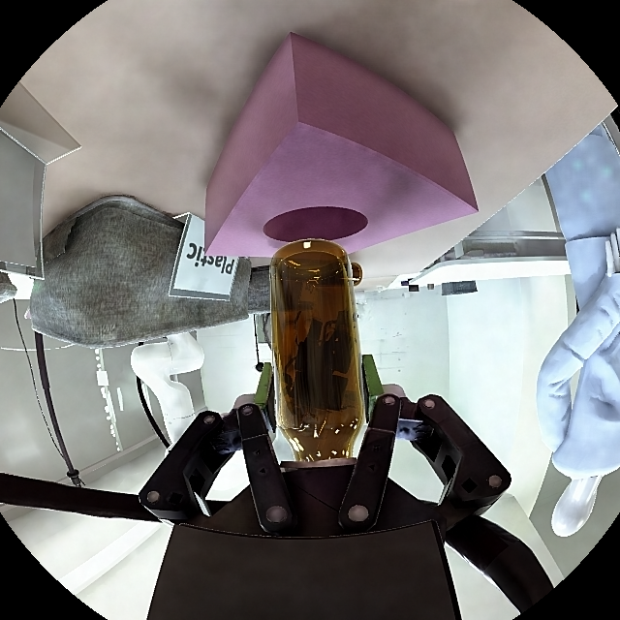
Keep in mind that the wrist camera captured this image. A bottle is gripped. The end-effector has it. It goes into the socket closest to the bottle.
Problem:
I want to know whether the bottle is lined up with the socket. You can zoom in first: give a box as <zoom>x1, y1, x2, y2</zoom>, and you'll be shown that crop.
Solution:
<zoom>140, 150, 500, 510</zoom>
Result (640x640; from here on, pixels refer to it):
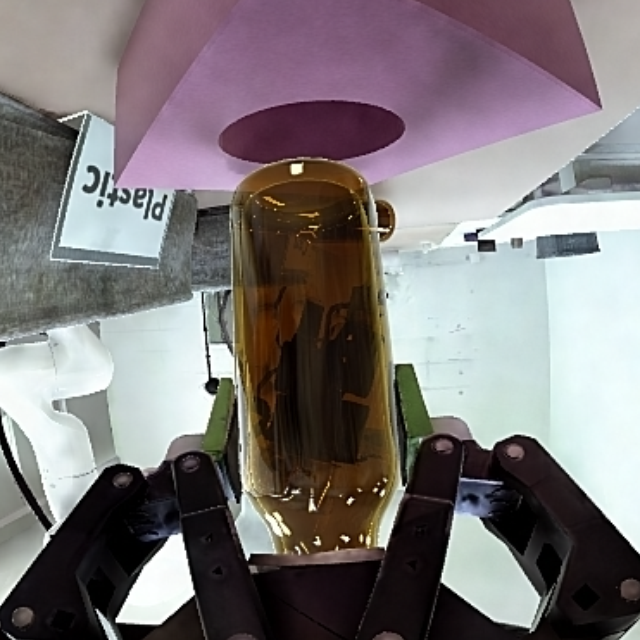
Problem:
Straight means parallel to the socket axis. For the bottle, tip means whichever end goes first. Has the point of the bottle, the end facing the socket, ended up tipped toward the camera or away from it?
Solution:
Away from it
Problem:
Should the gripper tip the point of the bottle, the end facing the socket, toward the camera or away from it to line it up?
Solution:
Toward the camera
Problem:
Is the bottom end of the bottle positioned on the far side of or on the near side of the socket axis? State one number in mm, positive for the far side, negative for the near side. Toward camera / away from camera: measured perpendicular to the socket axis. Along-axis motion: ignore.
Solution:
30.6
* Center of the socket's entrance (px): (311, 138)
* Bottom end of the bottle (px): (301, 189)
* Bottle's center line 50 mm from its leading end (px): (310, 320)
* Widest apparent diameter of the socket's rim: 187 px
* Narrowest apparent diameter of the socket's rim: 63 px
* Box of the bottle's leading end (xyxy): [237, 154, 364, 216]
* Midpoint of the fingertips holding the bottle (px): (317, 389)
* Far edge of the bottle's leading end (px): (304, 216)
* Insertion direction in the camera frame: [-0.08, -1.00, 0.02]
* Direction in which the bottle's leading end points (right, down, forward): [-0.07, -0.96, 0.28]
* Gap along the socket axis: 9.2 mm
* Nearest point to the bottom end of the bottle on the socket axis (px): (314, 166)
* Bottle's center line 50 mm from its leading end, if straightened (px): (311, 322)
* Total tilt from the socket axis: 15.3 deg
